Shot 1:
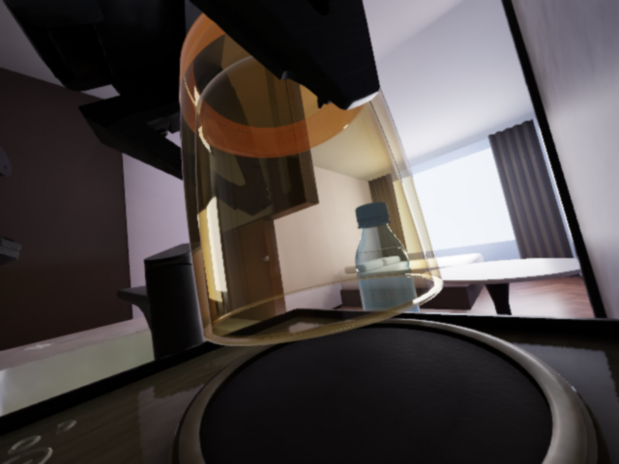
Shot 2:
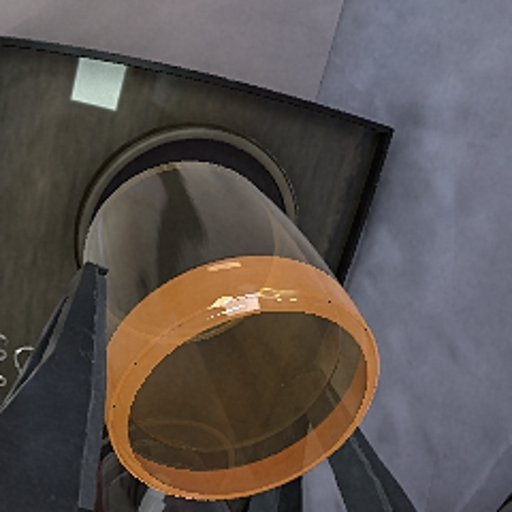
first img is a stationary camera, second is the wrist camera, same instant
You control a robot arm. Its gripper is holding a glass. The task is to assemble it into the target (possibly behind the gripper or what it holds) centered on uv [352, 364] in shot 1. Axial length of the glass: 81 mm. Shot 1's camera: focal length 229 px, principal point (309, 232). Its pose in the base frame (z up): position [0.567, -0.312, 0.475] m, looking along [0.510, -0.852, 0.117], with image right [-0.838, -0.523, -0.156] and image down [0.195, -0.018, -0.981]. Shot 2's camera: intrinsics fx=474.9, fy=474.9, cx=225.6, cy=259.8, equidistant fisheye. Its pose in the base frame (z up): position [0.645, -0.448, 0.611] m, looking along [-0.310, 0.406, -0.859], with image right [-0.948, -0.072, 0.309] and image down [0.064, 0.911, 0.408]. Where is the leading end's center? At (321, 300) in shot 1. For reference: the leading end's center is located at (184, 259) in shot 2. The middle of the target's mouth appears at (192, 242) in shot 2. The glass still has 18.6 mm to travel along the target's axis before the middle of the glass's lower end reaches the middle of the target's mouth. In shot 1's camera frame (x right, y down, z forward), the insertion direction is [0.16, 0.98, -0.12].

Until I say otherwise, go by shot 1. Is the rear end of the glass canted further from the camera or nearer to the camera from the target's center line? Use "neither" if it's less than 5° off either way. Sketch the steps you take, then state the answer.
If it were straight, the glass would be seen about 80° from end-on
It's seen about 80° from end-on
Its rear end leans 80 - 80 = 0°
So: neither
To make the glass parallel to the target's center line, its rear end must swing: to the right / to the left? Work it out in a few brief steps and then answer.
Leading end at (321, 300)
50 mm back along its center line: (291, 159)
If it were straight, that would be at (299, 157)
The difference has a component of 7.5 px to the left
At about 2.81 px/mm, that's 7.5 / 2.81 = 2.7 mm
Its rear end leans asin(2.7 / 50) = 3° that way, so its leading end points to the right
So: right
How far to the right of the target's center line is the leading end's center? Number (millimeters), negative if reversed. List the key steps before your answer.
Leading end at (321, 300), target at (352, 364)
Gap along the axis ≈ 18.6 mm
Pushed straight in, it lands at (331, 359)
Its miss has a component of 20.1 px to the left
Scale that way ≈ 3.25 px/mm
Offset = 20.1 / 3.25 = 6.2 mm
So: -6.2
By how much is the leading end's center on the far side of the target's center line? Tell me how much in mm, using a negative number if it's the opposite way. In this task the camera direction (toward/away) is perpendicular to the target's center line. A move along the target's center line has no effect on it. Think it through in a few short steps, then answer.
Shot 1: leading end at (321, 300), target at (352, 364)
Shot 2: leading end at (184, 259), target at (192, 242)
Let g be the gap along the axis, d the offset away from shot 1's camera, and s the offset to the right in shot 1
s ≈ -6.2 mm
In shot 1 it looks 18.9 mm out along the axis: 0.91 g + 0.41 d + 0.02 s = 18.9
In shot 2 it looks 3.5 mm out along the axis: 0.45 g - 0.89 d + 0.08 s = 3.5
Solving: g = 18.7 mm, d = 5.0 mm
So: 5.0
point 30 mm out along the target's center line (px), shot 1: (335, 263)
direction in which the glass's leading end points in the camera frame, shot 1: [0.21, 0.97, -0.12]
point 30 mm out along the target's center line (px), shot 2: (214, 275)
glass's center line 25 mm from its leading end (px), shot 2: (199, 293)
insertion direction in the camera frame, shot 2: [-0.31, -0.41, 0.86]
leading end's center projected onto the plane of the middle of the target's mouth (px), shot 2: (173, 239)
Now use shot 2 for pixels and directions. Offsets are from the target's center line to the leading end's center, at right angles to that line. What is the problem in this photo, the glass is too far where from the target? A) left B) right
A
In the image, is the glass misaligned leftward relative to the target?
Yes
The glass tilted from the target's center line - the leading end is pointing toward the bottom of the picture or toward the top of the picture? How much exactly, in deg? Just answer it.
1° up
